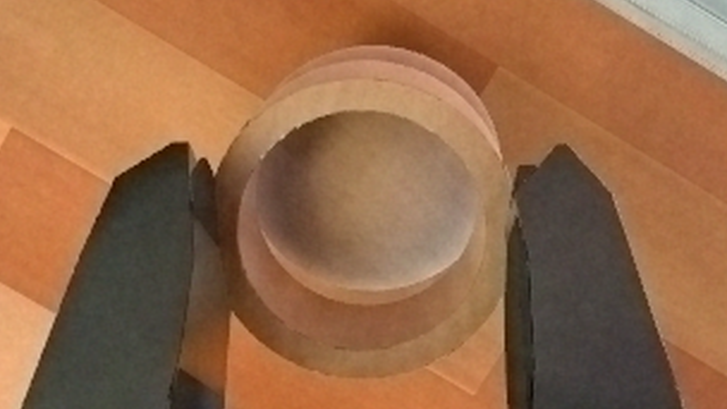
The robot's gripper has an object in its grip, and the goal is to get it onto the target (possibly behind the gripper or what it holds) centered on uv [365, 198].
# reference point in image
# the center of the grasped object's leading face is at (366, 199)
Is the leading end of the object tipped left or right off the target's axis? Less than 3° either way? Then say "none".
none

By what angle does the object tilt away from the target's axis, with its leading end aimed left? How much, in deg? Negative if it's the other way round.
0

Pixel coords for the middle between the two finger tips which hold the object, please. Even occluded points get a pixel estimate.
(359, 162)

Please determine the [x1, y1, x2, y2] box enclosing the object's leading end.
[226, 60, 506, 331]

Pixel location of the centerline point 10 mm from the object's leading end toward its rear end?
(363, 219)

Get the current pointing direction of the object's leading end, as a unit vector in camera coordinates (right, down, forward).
[0.01, -0.15, 0.99]

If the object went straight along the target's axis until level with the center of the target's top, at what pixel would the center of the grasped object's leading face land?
(367, 197)

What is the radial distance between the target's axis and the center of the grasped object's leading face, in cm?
0.03
